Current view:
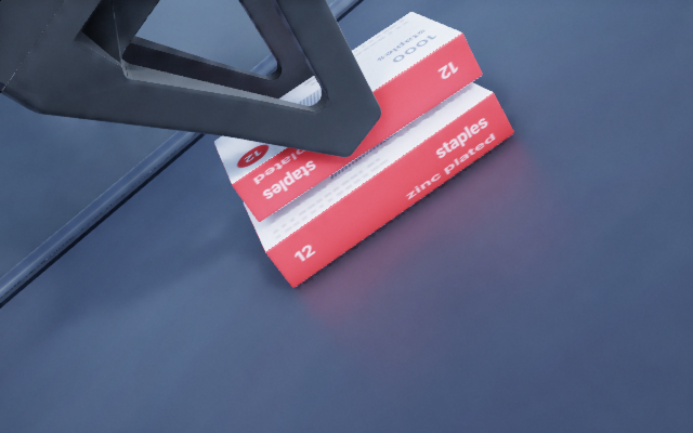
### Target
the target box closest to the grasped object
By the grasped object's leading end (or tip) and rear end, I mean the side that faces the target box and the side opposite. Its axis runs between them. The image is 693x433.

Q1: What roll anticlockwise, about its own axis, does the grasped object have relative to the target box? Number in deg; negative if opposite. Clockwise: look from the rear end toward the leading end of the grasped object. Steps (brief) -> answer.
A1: Across its leading end, its midline runs from [247, 198] to [455, 61]
Matched to the target box, that would run from [247, 198] to [455, 60]
So it's rolled about 1° clockwise
=> -1
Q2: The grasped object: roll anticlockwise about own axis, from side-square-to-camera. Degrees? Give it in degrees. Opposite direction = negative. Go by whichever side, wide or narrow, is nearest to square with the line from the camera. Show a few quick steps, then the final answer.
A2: Across its leading end, its midline runs from [247, 198] to [455, 61]
Square to the camera, that would run from [246, 193] to [459, 63]
So it's rolled about 5° anticlockwise
=> 5
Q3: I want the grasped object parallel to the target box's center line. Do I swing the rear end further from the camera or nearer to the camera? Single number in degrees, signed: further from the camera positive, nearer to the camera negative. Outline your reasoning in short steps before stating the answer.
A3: Leading end at [352, 129]
10 mm back along its center line: [333, 99]
If it were straight, that would be at [333, 99]
The difference has a component of 0.3 px nearer to the camera
At about 1.2 px/mm, that's 0.3 / 1.2 = 0.2 mm
Its rear end leans asin(0.2 / 10) = 1° that way, so its leading end points further from the camera
=> 1
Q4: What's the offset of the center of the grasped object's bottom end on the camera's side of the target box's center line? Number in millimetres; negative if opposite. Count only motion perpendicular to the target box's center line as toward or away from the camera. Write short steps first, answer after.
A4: Leading end at [352, 129], target box at [358, 150]
Gap along the axis ≈ 2.4 mm
Pushed straight on, it lands at [356, 136]
Its miss has a component of 12.9 px further from the camera
Scale that way ≈ 1.41 px/mm
Offset = 12.9 / 1.41 = 9.1 mm
=> -9.1
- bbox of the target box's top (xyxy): [240, 64, 495, 252]
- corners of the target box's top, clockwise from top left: [240, 201], [438, 64], [495, 91], [263, 252]
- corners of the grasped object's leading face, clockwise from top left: [237, 176], [431, 48], [483, 75], [259, 223]
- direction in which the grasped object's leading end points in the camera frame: [0.48, 0.75, 0.46]
